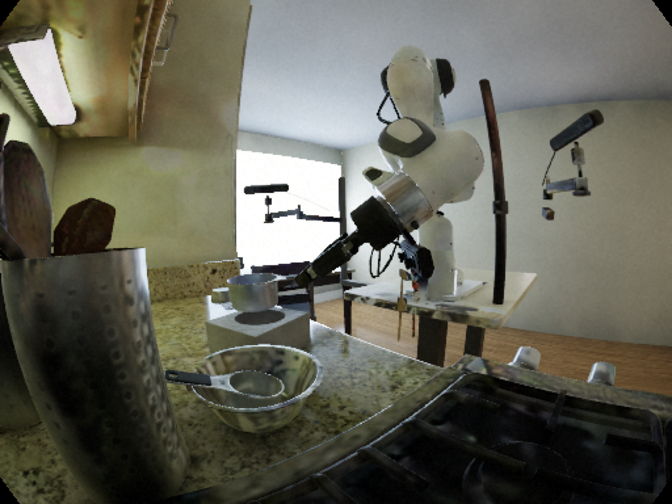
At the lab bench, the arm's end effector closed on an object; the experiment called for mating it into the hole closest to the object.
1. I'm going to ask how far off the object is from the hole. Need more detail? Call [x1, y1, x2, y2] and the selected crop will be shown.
[200, 240, 340, 380]
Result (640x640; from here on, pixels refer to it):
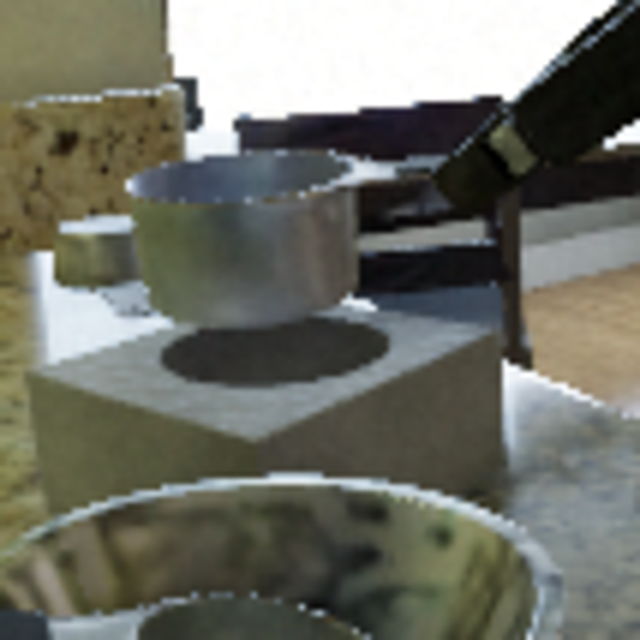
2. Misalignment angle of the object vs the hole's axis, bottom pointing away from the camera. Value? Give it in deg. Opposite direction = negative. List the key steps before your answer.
If it were straight, the object would be seen about 75° from end-on
It's seen about 73° from end-on
Its upper end leans 75 - 73 = 2° toward the camera, so its bottom points away from the camera
Answer: 2
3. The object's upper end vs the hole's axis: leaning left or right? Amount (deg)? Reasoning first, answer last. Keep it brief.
Bottom at (253, 295)
50 mm back along its center line: (239, 164)
If it were straight, that would be at (243, 163)
The difference has a component of 3.9 px left
At about 2.7 px/mm, that's 3.9 / 2.7 = 1.4 mm
Its upper end leans asin(1.4 / 50) = 2° that way, so its bottom points right
Answer: left, 2°
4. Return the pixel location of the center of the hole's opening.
(275, 348)
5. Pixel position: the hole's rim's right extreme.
(390, 339)
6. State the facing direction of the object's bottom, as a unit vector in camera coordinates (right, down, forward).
[0.04, 0.99, 0.13]
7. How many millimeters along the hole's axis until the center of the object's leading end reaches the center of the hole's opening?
13.6 mm
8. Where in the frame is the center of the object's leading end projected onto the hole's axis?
(271, 312)
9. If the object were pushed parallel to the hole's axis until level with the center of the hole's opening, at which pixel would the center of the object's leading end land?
(256, 330)
